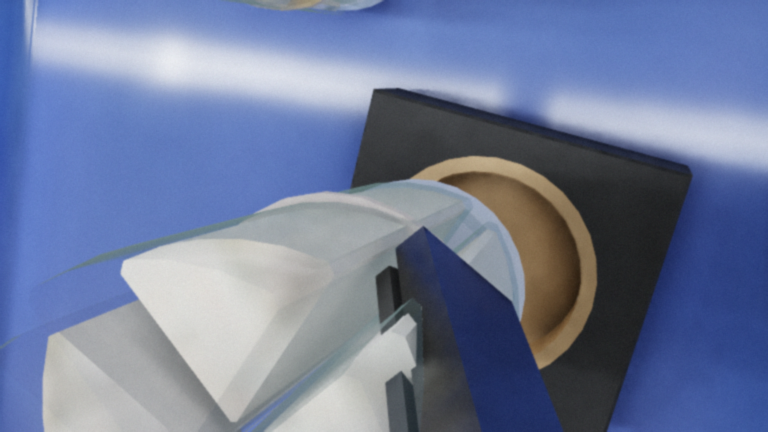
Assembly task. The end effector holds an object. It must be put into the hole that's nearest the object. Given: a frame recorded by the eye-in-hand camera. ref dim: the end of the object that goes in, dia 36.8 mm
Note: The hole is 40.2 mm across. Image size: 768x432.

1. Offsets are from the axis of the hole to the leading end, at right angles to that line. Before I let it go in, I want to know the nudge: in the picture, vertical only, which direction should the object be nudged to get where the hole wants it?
Down
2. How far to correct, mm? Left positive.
-5.4 mm
